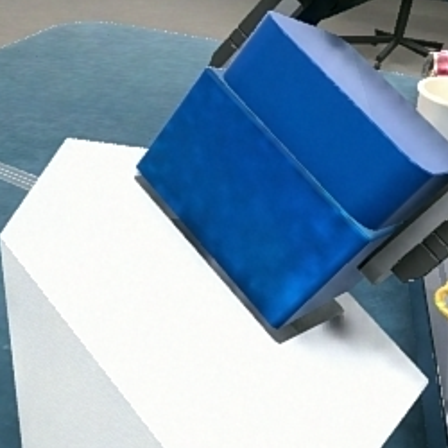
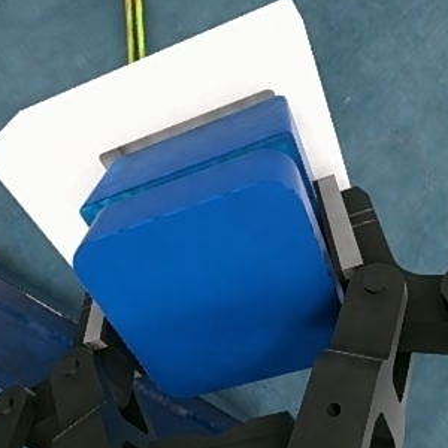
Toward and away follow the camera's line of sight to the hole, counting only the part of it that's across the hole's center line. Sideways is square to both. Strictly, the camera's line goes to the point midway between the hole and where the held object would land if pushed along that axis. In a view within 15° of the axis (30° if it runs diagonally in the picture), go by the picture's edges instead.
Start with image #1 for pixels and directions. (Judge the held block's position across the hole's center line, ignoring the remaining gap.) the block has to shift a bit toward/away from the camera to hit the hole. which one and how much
toward, 3 mm
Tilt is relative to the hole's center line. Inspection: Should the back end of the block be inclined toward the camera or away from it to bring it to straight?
The back end should be inclined 5.8° away from the camera.
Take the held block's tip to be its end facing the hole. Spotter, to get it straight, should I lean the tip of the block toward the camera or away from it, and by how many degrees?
Toward the camera, 5.8°
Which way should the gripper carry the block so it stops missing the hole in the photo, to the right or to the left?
It should carry it to the right.
